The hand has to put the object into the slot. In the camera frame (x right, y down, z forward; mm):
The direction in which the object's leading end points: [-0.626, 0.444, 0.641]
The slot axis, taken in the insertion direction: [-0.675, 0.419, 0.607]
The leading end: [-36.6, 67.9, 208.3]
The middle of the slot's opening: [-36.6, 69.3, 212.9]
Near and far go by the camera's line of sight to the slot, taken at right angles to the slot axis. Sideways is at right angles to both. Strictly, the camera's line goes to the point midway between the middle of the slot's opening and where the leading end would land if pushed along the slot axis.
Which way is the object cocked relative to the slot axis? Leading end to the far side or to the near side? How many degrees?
3 deg to the far side
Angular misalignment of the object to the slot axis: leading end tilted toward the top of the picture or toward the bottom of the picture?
Down
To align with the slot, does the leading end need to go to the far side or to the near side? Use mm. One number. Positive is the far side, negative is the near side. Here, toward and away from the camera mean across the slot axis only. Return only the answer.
3.4
